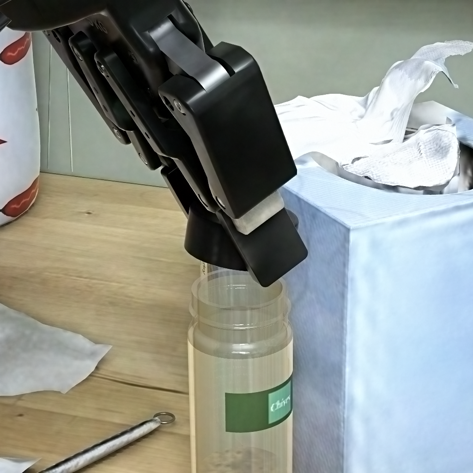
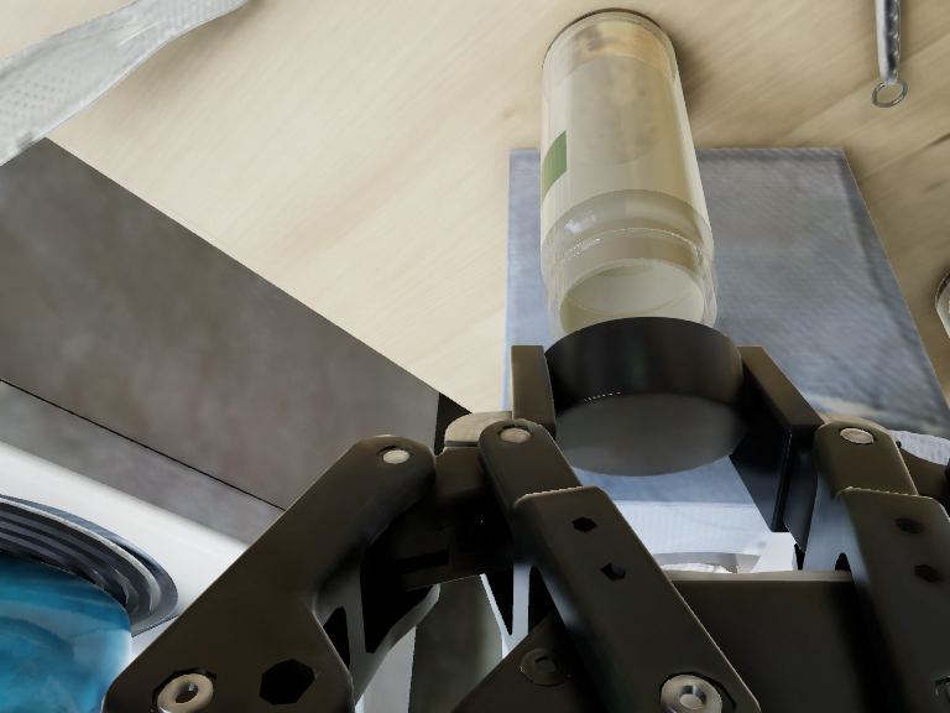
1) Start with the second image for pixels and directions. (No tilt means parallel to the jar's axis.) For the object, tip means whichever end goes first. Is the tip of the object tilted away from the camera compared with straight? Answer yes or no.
no

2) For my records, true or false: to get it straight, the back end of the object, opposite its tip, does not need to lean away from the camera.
True
